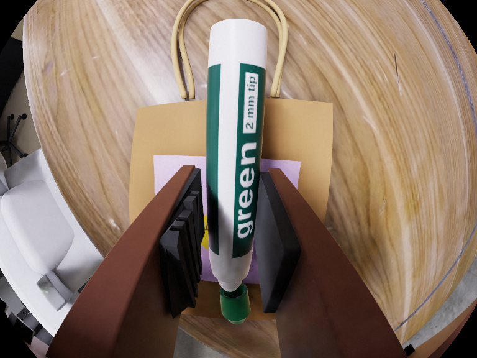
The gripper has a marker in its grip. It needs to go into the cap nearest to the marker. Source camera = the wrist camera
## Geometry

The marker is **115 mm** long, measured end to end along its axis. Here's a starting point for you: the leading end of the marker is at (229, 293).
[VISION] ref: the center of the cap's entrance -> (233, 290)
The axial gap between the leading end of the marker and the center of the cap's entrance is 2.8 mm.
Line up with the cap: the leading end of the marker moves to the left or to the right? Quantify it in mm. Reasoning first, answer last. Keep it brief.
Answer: Leading end at (229, 293), cap at (233, 290)
Gap along the axis ≈ 2.8 mm
Pushed straight in, it lands at (230, 297)
Its miss has a component of 4.2 px to the left
Scale that way ≈ 1.81 px/mm
Offset = 4.2 / 1.81 = 2.3 mm
=> 2.3 mm right
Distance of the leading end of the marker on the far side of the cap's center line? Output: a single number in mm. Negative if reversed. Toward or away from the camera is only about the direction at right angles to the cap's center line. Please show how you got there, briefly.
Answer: Leading end at (229, 293), cap at (233, 290)
Gap along the axis ≈ 2.8 mm
Pushed straight in, it lands at (230, 297)
Its miss has a component of 7.1 px nearer to the camera
Scale that way ≈ 1.2 px/mm
Offset = 7.1 / 1.2 = 5.9 mm
=> -5.9
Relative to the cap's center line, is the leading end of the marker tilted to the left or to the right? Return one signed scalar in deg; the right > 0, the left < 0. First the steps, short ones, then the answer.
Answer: Leading end at (229, 293)
50 mm back along its center line: (231, 217)
If it were straight, that would be at (219, 206)
The difference has a component of 10.8 px to the right
At about 2.53 px/mm, that's 10.8 / 2.53 = 4.3 mm
Its back end leans asin(4.3 / 50) = 5° that way, so its leading end points to the left
=> -5
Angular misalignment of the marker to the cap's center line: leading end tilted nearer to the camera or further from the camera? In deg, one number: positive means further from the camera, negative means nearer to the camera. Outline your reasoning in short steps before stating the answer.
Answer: If it were straight, the marker would be seen about 45° from end-on
It's seen about 34° from end-on
Its back end leans 45 - 34 = 11° nearer to the camera, so its leading end points further from the camera
=> 11
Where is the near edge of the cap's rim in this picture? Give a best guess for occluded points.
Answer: (234, 297)
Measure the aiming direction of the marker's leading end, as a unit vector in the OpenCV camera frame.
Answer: [-0.04, 0.94, 0.35]
